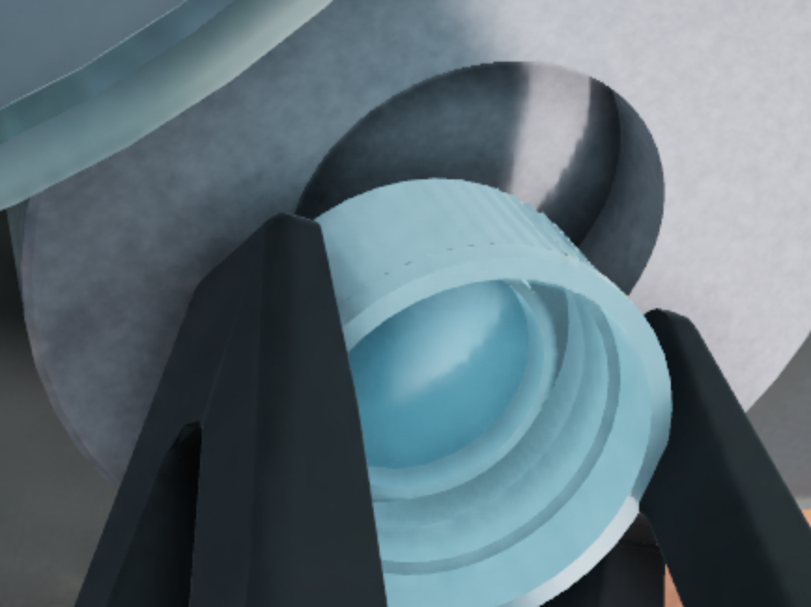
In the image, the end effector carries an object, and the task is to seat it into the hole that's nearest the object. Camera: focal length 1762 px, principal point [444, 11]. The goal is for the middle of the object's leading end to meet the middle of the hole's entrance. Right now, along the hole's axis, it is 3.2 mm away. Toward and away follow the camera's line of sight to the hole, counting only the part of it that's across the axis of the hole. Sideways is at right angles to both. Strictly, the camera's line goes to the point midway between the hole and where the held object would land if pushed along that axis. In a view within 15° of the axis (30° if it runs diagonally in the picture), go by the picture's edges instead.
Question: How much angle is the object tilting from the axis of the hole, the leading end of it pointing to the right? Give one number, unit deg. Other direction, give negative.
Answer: -5
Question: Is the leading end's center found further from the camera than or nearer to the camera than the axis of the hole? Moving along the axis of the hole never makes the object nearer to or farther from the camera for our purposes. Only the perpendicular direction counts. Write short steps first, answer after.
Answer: Leading end at [405, 344], hole at [480, 236]
Gap along the axis ≈ 3.2 mm
Pushed straight in, it lands at [394, 321]
Its miss has a component of 33.7 px further from the camera
Scale that way ≈ 9.57 px/mm
Offset = 33.7 / 9.57 = 3.5 mm
=> further
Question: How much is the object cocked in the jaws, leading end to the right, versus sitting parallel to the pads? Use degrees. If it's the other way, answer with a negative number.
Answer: 0
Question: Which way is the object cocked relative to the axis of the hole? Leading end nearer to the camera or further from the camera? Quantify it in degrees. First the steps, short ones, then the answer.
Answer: If it were straight, the object would be seen about 41° from end-on
It's seen about 35° from end-on
Its rear end leans 41 - 35 = 6° nearer to the camera, so its leading end points further from the camera
=> 6 degrees further
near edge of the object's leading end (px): [326, 203]
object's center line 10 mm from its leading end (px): [447, 410]
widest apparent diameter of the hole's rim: 398 px
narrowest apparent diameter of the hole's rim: 311 px
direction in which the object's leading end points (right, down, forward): [-0.34, -0.32, 0.88]
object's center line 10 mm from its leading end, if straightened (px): [442, 424]
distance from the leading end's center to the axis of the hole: 10.0 mm
